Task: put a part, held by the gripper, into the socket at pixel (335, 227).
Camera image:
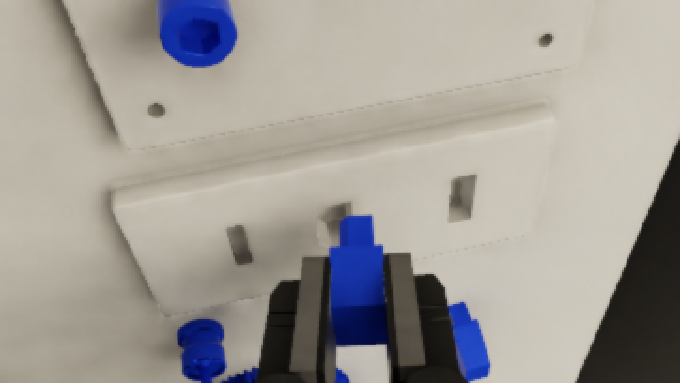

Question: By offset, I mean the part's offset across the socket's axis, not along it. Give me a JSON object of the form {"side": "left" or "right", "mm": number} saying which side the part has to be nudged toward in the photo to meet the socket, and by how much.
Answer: {"side": "left", "mm": 5}
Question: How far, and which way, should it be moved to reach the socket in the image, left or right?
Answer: 5 mm left
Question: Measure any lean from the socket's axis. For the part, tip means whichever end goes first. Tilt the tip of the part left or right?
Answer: Left
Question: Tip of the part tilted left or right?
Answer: Right
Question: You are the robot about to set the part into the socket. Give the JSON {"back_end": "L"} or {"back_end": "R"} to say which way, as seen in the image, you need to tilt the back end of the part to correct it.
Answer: {"back_end": "R"}
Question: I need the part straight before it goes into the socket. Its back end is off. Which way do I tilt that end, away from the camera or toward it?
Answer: Toward the camera.
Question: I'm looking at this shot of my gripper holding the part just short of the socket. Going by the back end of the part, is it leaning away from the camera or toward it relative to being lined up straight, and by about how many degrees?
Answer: Away from the camera, 4°
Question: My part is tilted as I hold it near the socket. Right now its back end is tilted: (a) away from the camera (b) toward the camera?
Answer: a
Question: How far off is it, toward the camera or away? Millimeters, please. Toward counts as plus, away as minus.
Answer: +15 mm
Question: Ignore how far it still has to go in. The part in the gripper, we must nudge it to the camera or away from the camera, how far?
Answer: Away from the camera, 15 mm.
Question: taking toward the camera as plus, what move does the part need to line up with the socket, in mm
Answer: -15 mm
